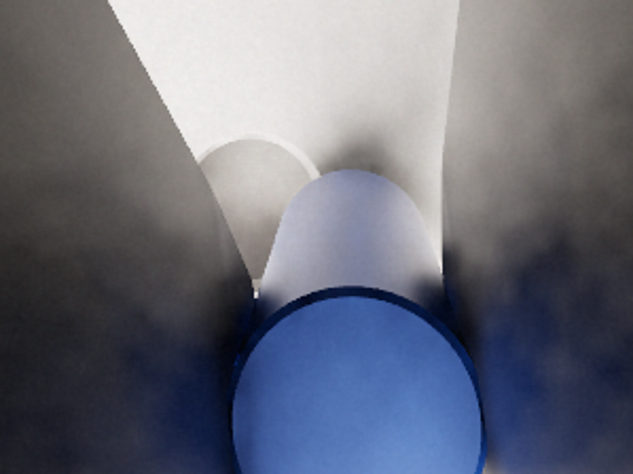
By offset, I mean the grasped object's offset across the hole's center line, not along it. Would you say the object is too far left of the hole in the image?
No

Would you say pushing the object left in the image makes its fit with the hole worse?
No

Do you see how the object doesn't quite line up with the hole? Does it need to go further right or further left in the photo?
It needs to go further left.

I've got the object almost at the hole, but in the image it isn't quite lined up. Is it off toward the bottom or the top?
bottom

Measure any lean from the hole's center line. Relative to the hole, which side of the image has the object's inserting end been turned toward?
Right

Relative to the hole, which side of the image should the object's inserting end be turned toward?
Left

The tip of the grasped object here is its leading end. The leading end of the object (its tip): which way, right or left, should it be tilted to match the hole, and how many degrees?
Left, 6°

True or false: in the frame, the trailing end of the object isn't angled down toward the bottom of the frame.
False

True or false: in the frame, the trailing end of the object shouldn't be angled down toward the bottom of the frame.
True
